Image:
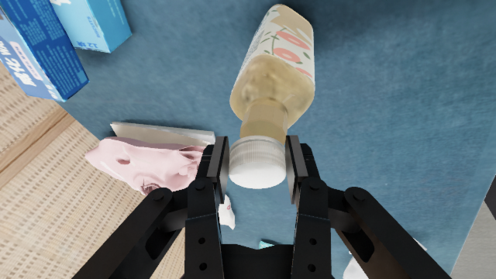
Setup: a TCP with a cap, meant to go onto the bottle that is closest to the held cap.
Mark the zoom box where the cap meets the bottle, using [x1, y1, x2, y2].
[210, 80, 310, 180]
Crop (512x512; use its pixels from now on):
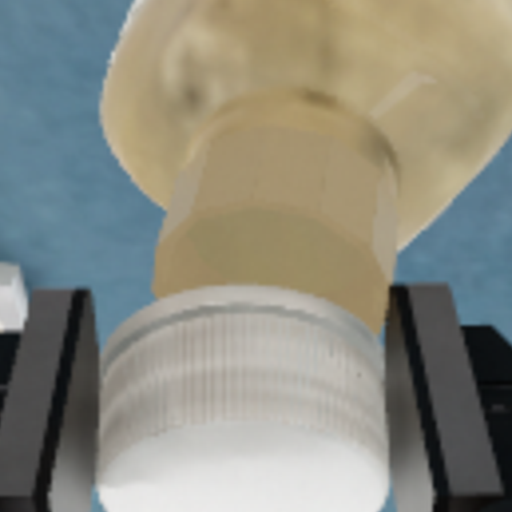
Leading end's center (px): (241,372)
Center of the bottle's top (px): (269,291)
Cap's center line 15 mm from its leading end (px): (242,471)
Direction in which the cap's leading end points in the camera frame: [0.02, -0.79, 0.61]
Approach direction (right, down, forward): [0.18, -0.70, 0.69]
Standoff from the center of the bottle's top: 8.6 mm
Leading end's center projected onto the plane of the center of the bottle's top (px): (250,325)
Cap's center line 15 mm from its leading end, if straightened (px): (222,461)
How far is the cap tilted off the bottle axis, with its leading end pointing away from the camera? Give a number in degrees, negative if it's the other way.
-6.0
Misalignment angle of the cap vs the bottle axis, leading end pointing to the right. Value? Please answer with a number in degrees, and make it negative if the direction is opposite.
-10.1
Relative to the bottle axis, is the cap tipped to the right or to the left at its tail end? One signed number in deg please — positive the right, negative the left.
10.1
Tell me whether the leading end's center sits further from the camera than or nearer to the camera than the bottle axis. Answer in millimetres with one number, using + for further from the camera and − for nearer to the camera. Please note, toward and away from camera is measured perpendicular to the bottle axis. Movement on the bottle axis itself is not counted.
7.2
